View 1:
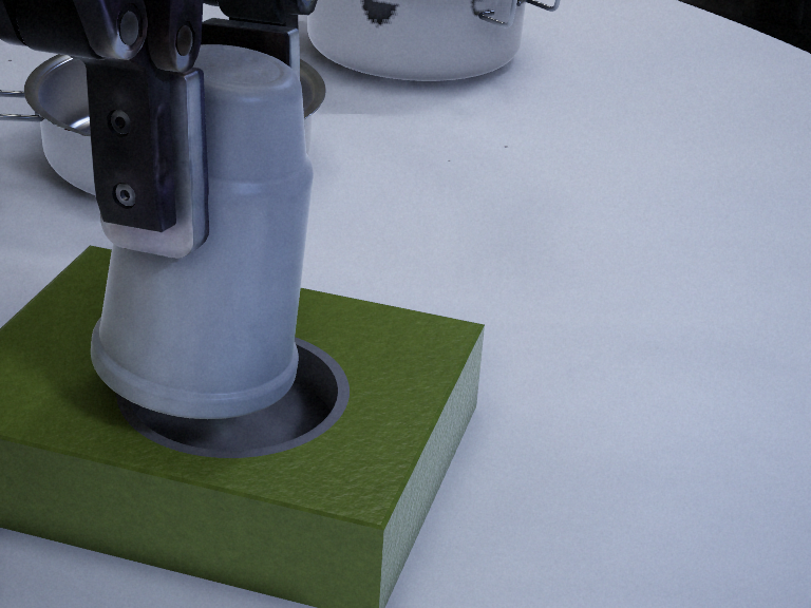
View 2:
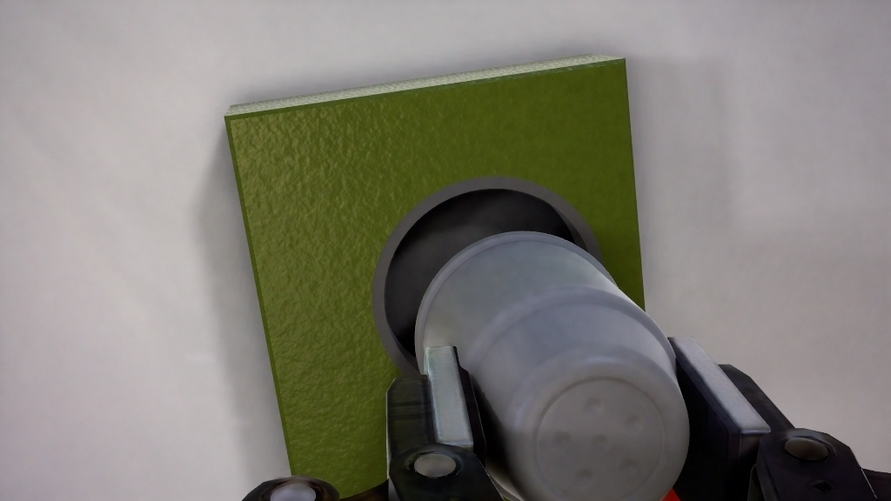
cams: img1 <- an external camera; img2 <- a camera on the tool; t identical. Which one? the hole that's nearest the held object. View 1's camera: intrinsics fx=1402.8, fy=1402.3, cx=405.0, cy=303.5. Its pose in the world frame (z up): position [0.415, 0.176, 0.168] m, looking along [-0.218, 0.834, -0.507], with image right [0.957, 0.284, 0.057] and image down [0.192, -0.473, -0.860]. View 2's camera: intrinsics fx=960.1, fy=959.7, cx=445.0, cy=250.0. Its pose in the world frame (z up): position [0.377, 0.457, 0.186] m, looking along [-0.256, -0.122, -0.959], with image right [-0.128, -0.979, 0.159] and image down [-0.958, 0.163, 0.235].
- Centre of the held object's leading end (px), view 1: (194, 362)
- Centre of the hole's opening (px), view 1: (234, 388)
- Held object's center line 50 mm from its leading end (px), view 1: (221, 160)
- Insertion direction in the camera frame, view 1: [-0.06, 0.86, 0.51]
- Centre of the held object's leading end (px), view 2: (520, 335)
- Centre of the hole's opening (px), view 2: (491, 294)
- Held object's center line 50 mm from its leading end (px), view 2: (569, 401)
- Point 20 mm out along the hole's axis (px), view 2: (511, 322)
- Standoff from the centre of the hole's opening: 7.5 mm
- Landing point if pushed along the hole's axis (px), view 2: (512, 324)
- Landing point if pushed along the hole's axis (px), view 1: (194, 390)

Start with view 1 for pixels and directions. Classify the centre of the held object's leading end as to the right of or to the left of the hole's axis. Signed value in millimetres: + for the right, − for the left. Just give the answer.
-8.9

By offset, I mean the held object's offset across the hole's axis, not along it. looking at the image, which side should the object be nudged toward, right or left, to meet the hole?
right

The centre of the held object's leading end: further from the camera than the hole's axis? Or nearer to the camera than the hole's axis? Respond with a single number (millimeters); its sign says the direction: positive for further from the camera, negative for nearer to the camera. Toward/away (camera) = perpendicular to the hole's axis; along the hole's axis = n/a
-0.4

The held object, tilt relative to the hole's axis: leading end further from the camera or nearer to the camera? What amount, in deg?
0 deg
